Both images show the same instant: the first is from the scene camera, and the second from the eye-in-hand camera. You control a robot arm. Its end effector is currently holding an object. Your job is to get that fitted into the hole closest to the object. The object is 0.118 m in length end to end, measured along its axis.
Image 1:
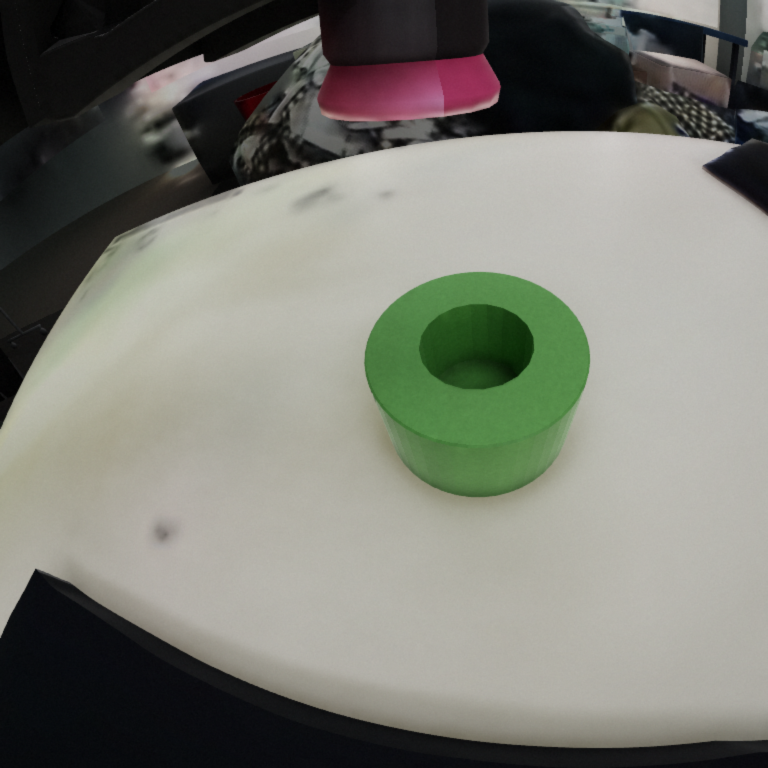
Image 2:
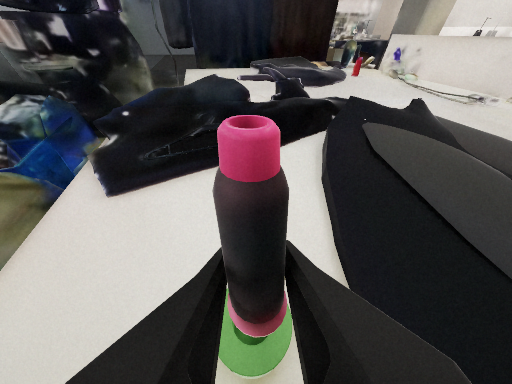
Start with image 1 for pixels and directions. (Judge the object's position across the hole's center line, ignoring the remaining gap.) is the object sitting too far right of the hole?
no

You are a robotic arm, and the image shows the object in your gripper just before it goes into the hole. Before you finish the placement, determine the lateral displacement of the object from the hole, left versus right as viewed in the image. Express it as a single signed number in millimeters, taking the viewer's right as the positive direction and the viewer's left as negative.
-10.2 mm

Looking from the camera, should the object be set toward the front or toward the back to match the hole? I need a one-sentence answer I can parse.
It should be set toward the back.

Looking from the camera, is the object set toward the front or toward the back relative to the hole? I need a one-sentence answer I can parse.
It is set toward the front.

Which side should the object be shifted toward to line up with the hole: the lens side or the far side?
the far side

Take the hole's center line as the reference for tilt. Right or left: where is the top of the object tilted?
right
